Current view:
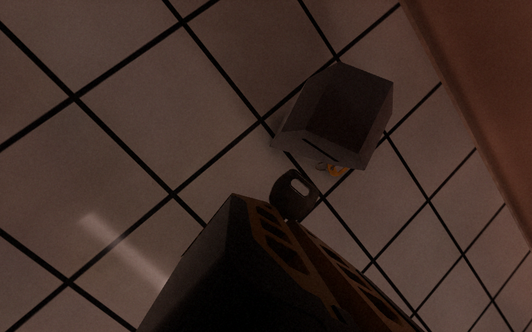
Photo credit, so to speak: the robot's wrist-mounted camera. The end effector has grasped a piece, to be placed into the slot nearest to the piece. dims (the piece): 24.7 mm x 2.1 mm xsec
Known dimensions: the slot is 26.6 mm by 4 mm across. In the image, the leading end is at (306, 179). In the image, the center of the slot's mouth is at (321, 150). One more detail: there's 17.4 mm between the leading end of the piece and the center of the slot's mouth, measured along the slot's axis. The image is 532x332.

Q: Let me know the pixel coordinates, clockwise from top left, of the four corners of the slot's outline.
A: (300, 138), (305, 138), (339, 162), (334, 161)
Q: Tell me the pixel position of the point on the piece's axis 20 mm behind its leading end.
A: (283, 208)
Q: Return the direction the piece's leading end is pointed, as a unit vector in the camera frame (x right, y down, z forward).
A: [0.64, -0.76, 0.06]
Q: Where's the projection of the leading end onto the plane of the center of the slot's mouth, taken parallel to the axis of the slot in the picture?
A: (321, 150)
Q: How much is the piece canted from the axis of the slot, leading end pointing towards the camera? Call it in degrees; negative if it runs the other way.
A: -4
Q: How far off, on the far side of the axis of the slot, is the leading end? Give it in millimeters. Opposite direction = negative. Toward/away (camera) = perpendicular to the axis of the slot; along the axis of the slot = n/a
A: 0
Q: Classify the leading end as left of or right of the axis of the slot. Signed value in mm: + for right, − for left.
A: 0
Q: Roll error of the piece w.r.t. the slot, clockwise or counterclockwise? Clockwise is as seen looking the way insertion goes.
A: Counterclockwise
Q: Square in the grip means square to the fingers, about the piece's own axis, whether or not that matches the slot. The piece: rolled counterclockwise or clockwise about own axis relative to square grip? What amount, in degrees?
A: Counterclockwise, 9°
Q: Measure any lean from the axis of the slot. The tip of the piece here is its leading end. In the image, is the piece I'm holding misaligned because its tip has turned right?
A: Yes
